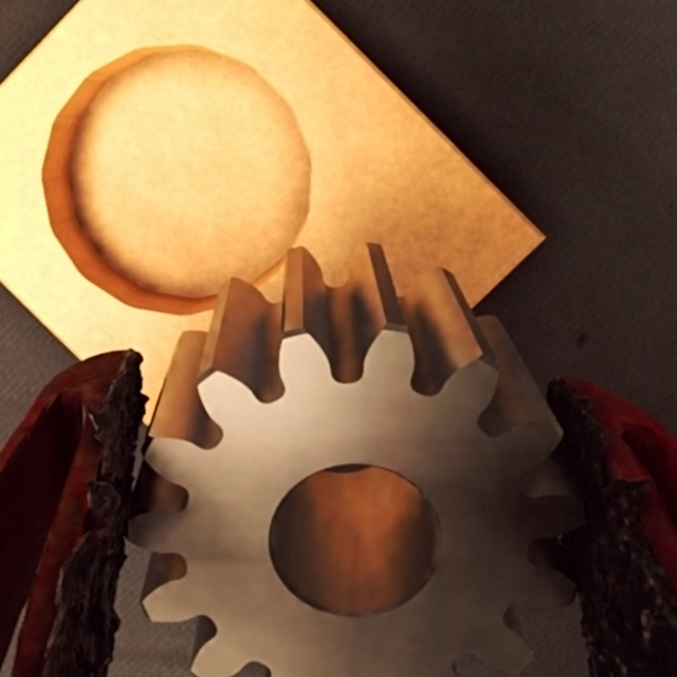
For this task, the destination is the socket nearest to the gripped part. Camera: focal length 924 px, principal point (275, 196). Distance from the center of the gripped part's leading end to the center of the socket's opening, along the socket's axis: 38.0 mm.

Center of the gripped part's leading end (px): (342, 413)
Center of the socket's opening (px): (175, 181)
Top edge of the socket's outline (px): (174, 42)
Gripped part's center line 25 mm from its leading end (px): (354, 540)
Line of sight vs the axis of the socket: 9.9°
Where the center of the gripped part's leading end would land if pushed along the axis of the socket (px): (337, 337)
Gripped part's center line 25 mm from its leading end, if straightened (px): (347, 499)
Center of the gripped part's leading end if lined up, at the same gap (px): (123, 201)
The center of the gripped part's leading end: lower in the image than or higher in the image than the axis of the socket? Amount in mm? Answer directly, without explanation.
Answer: Lower, 24.8 mm
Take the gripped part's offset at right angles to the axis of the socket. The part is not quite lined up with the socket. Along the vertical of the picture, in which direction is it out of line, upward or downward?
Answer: Downward
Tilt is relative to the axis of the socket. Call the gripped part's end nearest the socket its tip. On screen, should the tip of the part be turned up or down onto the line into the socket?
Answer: down
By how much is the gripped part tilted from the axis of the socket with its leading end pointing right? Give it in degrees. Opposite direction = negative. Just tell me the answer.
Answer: -1.6
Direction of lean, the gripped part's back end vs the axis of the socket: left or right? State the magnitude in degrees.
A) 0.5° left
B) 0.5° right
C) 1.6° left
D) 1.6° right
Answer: D
